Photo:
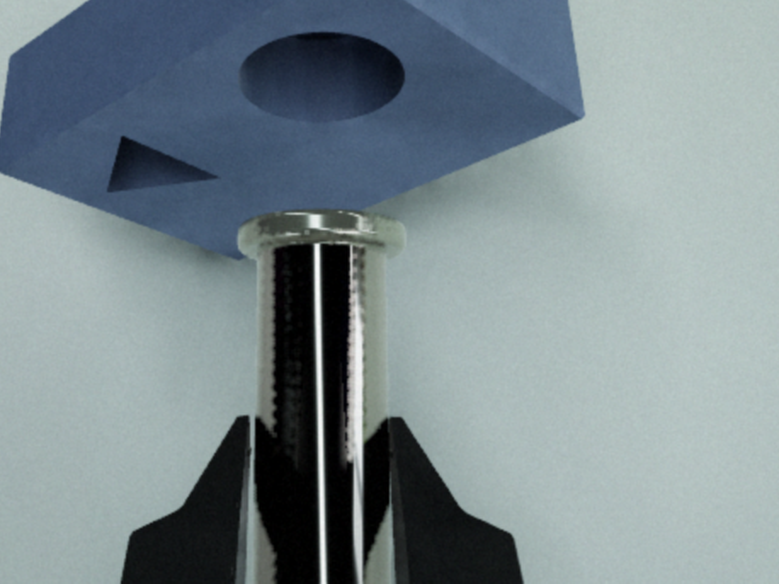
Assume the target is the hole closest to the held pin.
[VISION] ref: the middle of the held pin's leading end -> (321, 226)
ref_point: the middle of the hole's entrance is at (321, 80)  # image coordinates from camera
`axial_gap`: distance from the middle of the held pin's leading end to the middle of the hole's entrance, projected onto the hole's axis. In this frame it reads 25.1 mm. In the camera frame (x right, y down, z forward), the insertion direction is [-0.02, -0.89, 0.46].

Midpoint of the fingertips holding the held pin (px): (322, 434)
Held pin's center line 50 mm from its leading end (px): (321, 572)
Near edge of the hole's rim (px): (320, 32)
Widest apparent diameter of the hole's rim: 167 px
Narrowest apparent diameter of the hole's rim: 90 px
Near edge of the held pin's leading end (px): (321, 206)
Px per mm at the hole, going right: 6.2
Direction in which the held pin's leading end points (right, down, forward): [0.00, -0.97, 0.26]
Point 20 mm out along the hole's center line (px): (323, 190)
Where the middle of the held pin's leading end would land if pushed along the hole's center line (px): (319, 86)
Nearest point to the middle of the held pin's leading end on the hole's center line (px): (324, 220)

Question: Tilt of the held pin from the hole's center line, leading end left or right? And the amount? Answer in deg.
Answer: Right, 1°

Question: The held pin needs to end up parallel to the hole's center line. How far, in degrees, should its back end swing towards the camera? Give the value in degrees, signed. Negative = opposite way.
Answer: 12

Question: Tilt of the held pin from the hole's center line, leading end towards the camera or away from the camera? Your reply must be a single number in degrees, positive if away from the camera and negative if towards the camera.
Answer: -12

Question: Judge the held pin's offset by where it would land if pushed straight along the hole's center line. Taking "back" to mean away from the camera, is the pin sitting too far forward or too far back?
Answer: too far back

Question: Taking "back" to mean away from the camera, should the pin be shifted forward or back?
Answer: forward
